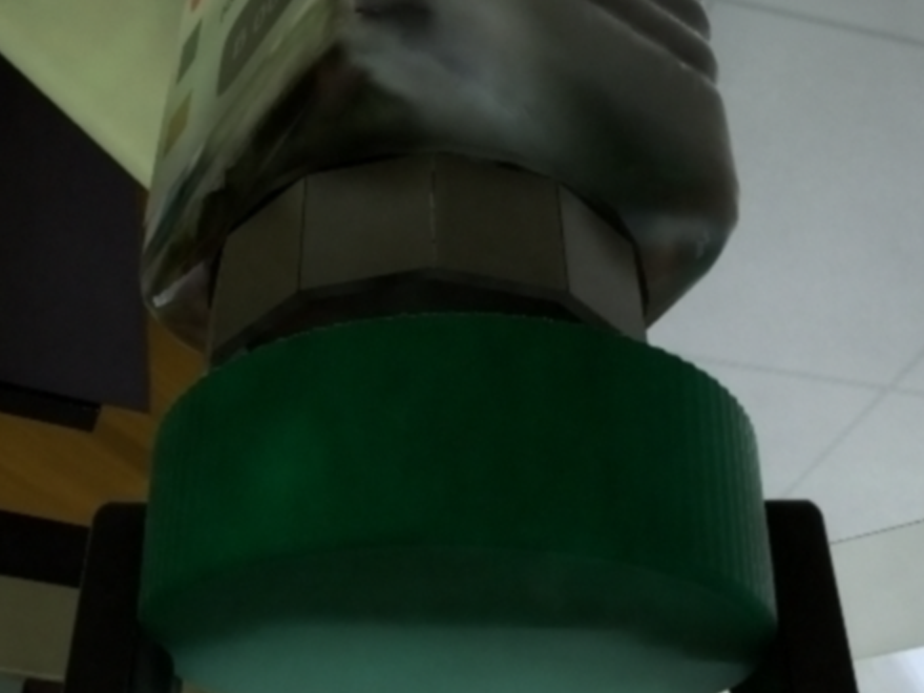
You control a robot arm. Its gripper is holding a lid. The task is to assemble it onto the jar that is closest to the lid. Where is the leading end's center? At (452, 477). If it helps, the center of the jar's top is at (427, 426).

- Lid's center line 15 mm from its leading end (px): (453, 603)
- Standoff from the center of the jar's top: 15.8 mm
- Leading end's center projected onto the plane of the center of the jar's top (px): (449, 367)
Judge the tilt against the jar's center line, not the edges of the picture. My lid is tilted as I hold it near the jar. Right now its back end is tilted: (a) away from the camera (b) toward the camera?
a
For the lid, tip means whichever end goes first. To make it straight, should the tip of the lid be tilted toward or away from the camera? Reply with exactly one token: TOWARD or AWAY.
AWAY
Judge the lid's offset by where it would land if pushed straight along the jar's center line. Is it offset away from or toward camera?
Toward
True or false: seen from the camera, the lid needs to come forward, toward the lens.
False
